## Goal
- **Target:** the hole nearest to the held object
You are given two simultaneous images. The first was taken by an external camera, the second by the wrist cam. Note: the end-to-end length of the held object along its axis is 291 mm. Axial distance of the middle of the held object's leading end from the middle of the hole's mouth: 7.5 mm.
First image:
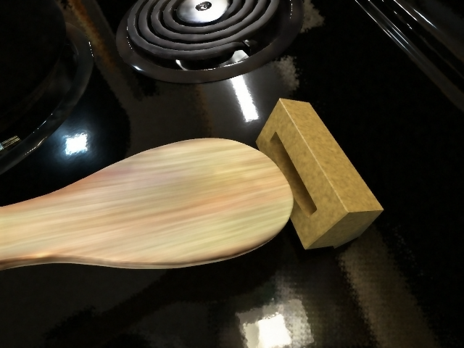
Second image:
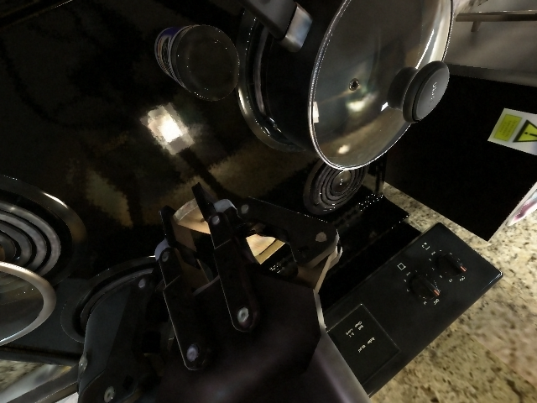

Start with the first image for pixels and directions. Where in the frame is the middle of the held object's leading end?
[282, 177]
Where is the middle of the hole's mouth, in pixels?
[289, 172]
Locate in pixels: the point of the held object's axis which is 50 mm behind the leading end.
[184, 197]
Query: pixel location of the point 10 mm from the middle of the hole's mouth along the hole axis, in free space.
[273, 172]
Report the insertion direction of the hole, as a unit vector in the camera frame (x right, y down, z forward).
[0.90, 0.01, 0.43]
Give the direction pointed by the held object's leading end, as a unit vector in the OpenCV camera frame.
[0.89, -0.16, 0.43]
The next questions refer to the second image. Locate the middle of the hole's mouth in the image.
[268, 244]
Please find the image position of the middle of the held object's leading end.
[266, 246]
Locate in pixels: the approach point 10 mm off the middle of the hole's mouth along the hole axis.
[267, 243]
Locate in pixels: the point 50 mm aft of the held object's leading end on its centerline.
[260, 243]
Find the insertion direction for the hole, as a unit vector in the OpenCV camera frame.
[0.03, 0.30, 0.95]
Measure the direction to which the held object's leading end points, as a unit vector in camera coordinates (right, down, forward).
[0.20, 0.29, 0.94]
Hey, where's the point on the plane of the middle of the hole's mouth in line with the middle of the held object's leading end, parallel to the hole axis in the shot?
[266, 246]
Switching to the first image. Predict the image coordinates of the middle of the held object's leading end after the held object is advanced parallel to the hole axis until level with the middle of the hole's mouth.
[295, 177]
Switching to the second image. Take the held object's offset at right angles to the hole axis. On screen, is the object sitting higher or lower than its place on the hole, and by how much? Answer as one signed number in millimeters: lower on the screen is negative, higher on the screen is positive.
-4.9 mm
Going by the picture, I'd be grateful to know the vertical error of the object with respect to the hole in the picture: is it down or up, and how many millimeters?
Down, 4.9 mm
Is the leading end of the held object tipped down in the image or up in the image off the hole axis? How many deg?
0°
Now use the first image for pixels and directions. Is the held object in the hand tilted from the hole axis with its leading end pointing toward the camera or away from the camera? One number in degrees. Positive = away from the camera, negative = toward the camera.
0
